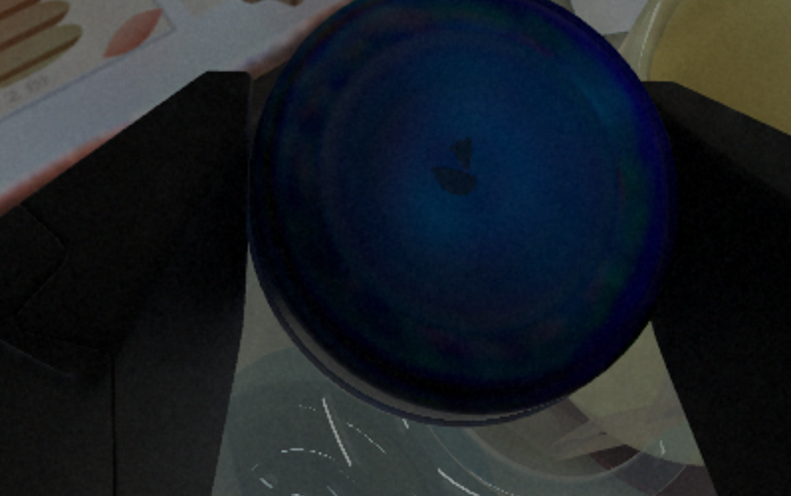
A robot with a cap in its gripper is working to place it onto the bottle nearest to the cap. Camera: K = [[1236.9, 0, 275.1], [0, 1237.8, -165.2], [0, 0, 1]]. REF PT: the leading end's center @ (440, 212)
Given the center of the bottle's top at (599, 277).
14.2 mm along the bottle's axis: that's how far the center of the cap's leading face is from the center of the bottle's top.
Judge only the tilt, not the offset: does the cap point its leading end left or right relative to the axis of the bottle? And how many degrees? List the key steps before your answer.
Leading end at (440, 212)
10 mm back along its center line: (457, 188)
If it were straight, that would be at (471, 167)
The difference has a component of 15.9 px left
At about 12.69 px/mm, that's 15.9 / 12.69 = 1.3 mm
Its back end leans asin(1.3 / 10) = 7° that way, so its leading end points right
=> Right, 7 degrees
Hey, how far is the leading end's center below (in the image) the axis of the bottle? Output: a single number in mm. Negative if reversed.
-0.2
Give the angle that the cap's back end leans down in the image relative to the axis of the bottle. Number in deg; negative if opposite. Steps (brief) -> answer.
Leading end at (440, 212)
10 mm back along its center line: (457, 188)
If it were straight, that would be at (471, 167)
The difference has a component of 21.2 px down in the image
At about 12.64 px/mm, that's 21.2 / 12.64 = 1.7 mm
Its back end leans asin(1.7 / 10) = 10° that way, so its leading end points up in the image
=> 10
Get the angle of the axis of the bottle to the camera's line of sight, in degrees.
27 degrees
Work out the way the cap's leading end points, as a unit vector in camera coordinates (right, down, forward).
[-0.01, 0.46, 0.89]
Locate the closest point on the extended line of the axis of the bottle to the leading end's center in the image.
(656, 225)
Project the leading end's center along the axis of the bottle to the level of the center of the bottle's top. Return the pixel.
(404, 266)
